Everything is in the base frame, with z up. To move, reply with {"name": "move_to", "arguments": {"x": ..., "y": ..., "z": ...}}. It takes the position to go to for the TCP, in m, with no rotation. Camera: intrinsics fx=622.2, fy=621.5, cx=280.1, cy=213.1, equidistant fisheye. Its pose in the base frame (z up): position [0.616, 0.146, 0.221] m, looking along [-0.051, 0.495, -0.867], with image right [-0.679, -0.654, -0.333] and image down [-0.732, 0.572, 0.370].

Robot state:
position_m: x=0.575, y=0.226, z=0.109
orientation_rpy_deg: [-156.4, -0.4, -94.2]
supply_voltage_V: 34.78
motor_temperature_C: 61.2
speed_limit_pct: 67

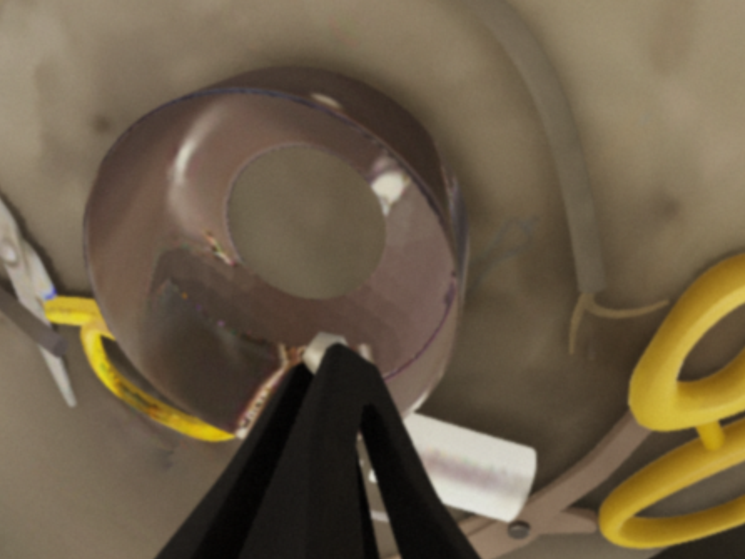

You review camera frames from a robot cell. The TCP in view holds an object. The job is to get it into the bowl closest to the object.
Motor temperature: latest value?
61.2 C
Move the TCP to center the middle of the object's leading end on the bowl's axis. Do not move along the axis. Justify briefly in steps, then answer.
Now at x=0.575, y=0.226, z=0.109
Move by x=0.020, y=0.014, z=0.000
x: 0.575 + 0.020 = 0.595
y: 0.226 + 0.014 = 0.240
z: 0.109 + 0.000 = 0.109
So: {"name": "move_to", "arguments": {"x": 0.595, "y": 0.240, "z": 0.109}}
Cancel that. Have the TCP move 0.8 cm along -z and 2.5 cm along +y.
{"name": "move_to", "arguments": {"x": 0.575, "y": 0.251, "z": 0.101}}
